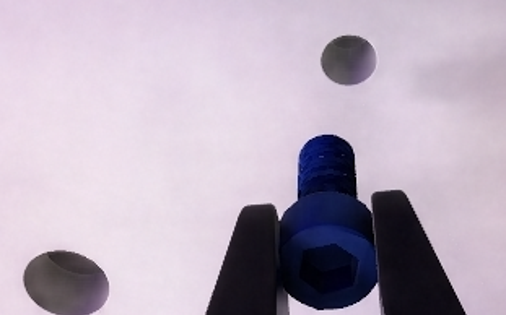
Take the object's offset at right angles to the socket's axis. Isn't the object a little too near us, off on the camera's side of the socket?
No

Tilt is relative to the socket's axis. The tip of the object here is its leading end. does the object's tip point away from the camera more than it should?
yes

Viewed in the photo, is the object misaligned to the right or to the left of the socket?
Left
